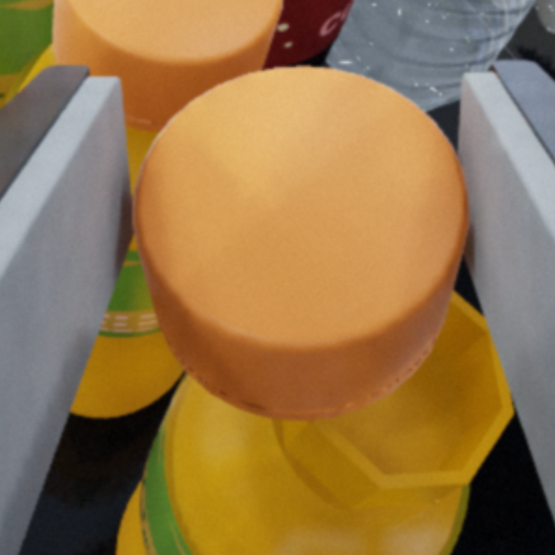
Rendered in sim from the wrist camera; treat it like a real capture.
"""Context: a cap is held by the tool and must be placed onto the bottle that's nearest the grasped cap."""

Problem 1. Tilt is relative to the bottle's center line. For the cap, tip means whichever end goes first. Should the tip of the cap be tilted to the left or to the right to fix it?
The tip should be tilted to the left.

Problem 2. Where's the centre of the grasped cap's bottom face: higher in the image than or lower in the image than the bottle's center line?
higher

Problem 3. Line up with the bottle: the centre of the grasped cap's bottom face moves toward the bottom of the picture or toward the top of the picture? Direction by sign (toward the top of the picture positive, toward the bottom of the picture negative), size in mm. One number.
-7.0

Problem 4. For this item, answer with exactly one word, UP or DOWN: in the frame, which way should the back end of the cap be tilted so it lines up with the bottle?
DOWN

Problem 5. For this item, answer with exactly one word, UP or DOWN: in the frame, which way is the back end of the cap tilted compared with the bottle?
UP

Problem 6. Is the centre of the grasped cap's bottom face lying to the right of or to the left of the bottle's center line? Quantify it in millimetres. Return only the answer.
left, 15.2 mm

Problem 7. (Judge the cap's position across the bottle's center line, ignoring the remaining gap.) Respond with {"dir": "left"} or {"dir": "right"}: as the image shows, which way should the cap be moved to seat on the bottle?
{"dir": "right"}

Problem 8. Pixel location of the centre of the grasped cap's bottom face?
[302, 274]

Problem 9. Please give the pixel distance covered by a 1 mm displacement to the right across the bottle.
8.1

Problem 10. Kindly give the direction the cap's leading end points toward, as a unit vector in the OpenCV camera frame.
[-0.03, 0.61, 0.79]

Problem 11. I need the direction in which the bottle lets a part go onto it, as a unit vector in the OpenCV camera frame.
[-0.27, 0.54, 0.80]

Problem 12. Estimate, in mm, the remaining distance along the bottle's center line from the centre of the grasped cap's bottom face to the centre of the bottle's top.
8.7 mm

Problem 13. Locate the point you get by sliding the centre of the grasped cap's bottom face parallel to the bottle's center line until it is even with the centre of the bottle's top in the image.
[284, 302]
